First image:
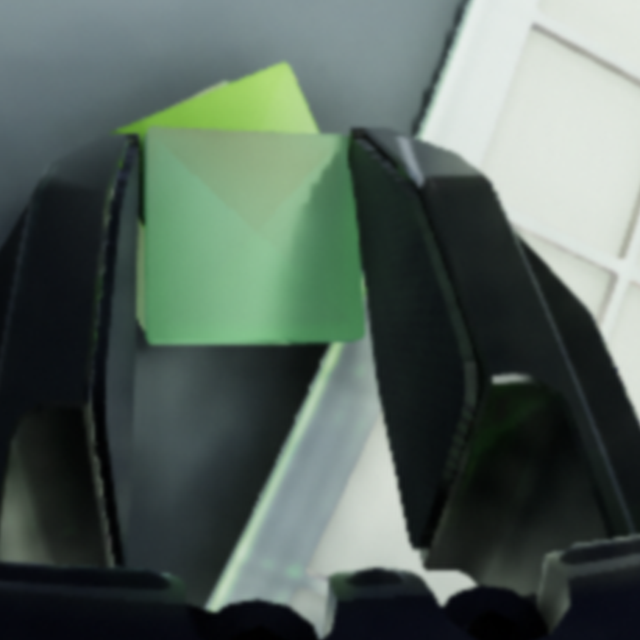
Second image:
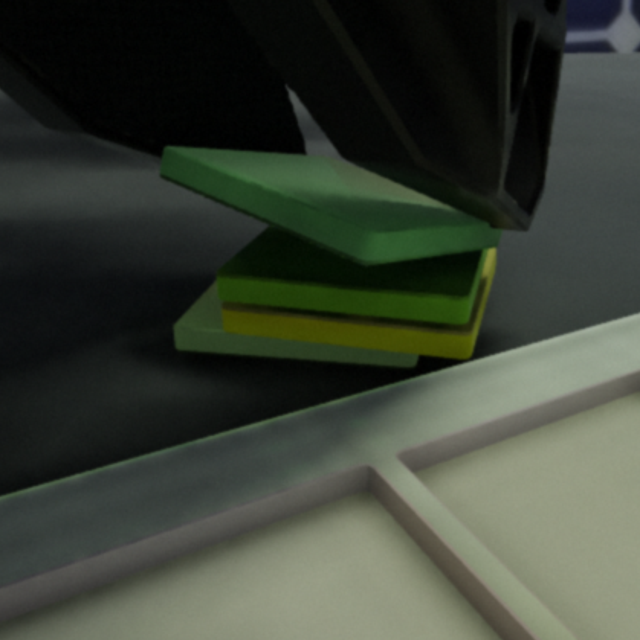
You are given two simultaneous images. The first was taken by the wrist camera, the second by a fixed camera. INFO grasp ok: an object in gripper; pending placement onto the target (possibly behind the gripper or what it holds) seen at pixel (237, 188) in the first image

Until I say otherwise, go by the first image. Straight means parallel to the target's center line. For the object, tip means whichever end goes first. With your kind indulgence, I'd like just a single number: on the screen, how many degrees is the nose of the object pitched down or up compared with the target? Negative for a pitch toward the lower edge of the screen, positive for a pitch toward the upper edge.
-12°
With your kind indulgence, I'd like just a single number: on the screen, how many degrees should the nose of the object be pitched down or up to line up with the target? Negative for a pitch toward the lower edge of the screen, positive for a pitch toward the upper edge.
+12°
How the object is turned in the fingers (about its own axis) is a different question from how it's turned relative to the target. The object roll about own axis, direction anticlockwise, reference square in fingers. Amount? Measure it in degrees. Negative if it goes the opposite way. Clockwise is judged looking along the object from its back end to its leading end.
2
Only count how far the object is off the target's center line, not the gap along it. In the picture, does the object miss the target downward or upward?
It misses downward in the picture.
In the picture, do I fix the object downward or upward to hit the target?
Fix it upward in the picture.
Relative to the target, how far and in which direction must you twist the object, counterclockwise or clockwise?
Twist it 23° counterclockwise.
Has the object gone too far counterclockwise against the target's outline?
No
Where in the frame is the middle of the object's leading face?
(250, 238)
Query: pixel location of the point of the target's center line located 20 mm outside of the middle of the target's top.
(257, 171)
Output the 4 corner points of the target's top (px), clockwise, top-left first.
(102, 133), (287, 58), (368, 241), (183, 323)
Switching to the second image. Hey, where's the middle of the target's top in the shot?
(368, 241)
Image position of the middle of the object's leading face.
(338, 214)
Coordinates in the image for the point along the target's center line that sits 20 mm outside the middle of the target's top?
(369, 65)
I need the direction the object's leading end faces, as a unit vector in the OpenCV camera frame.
[-0.25, 0.93, 0.25]
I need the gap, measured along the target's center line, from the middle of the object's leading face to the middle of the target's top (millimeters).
5 mm
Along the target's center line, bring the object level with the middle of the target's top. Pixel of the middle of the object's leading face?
(339, 259)
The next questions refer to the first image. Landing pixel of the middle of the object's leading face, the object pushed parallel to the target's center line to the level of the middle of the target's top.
(245, 240)
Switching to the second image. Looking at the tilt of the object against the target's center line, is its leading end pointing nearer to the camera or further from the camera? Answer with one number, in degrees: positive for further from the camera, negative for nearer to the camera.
-5
